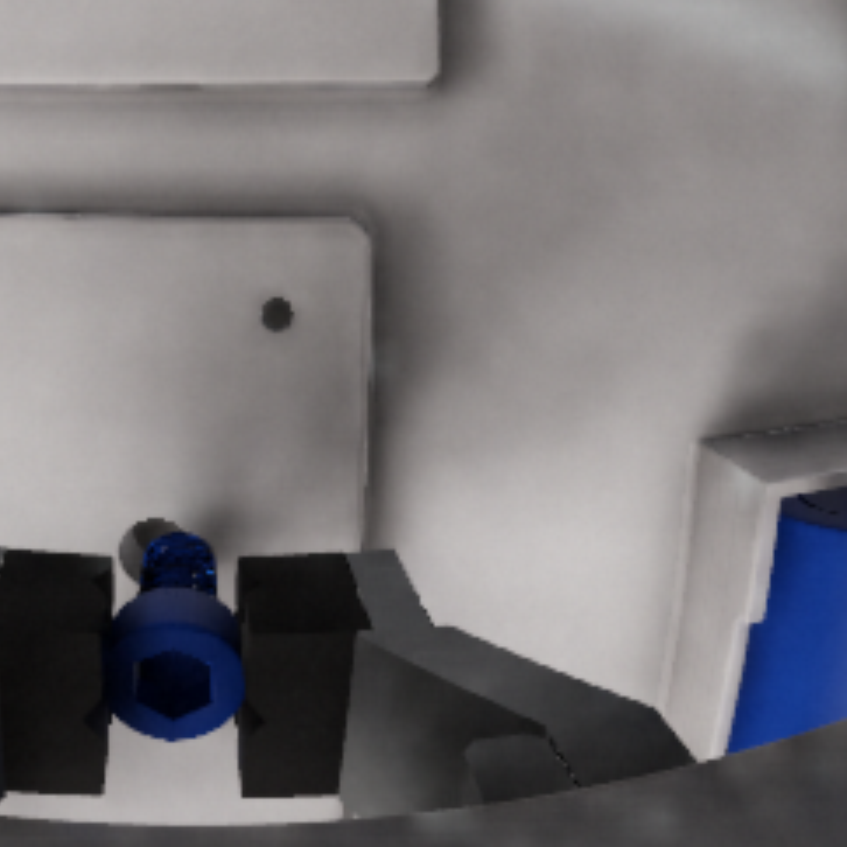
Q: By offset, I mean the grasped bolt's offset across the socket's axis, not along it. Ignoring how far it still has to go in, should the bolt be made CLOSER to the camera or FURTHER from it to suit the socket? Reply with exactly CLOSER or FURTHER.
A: FURTHER
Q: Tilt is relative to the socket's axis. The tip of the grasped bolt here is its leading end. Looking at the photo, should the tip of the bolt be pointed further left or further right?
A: It should be pointed further right.
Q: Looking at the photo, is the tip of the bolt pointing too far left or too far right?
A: It's pointing too far left.
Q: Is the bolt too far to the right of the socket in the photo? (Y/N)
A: Y
